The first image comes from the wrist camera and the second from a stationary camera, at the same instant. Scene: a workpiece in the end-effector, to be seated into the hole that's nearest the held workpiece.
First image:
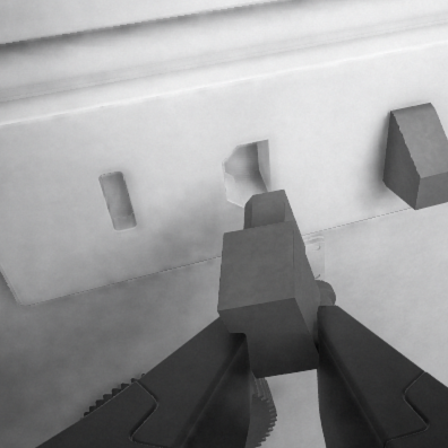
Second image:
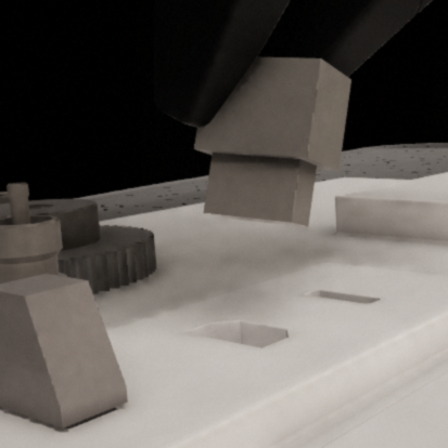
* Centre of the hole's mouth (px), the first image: x=249, y=177
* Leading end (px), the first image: x=274, y=222
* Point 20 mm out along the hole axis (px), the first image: x=275, y=243
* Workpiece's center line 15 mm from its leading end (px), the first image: x=274, y=286
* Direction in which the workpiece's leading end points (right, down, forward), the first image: [-0.06, -0.69, 0.72]
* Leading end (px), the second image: x=258, y=220
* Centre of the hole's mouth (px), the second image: x=240, y=331
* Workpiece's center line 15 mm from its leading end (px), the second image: x=271, y=131
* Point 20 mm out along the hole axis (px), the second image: x=232, y=218
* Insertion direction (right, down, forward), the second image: [0.04, 0.99, 0.16]
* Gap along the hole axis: 20.1 mm
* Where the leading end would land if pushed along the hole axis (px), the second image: x=266, y=337
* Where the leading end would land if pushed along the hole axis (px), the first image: x=248, y=155

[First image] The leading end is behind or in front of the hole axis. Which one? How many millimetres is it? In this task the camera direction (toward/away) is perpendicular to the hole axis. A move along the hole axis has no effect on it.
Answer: 6.1 mm in front

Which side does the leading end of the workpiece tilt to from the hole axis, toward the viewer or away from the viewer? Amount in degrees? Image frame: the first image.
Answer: 4 degrees away

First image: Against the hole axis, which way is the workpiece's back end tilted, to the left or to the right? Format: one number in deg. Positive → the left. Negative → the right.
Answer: 16

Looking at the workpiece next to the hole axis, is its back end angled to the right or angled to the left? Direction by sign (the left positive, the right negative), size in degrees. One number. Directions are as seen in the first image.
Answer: 16

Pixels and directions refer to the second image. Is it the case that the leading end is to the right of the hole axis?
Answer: Yes
